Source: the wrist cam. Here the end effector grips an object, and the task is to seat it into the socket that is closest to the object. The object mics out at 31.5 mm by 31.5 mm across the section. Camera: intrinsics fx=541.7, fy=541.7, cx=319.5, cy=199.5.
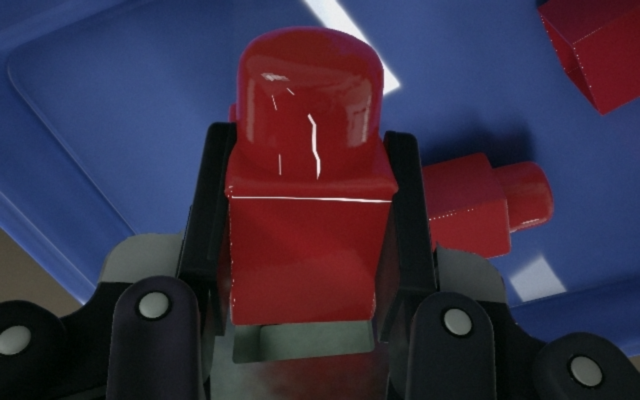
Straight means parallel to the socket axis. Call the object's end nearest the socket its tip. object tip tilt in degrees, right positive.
-10
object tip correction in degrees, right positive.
10
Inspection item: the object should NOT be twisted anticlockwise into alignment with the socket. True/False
True
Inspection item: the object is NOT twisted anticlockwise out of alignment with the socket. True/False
False
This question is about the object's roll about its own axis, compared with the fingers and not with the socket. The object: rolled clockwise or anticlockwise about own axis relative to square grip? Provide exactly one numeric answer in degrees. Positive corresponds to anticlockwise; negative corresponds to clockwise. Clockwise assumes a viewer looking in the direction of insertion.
+6
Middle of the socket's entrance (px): (302, 301)
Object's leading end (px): (298, 271)
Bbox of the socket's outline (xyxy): [231, 248, 375, 364]
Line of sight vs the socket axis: 40°
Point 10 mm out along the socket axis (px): (297, 274)
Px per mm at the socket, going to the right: 3.9
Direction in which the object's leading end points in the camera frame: [-0.07, 0.78, 0.63]
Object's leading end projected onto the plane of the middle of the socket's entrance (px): (304, 301)
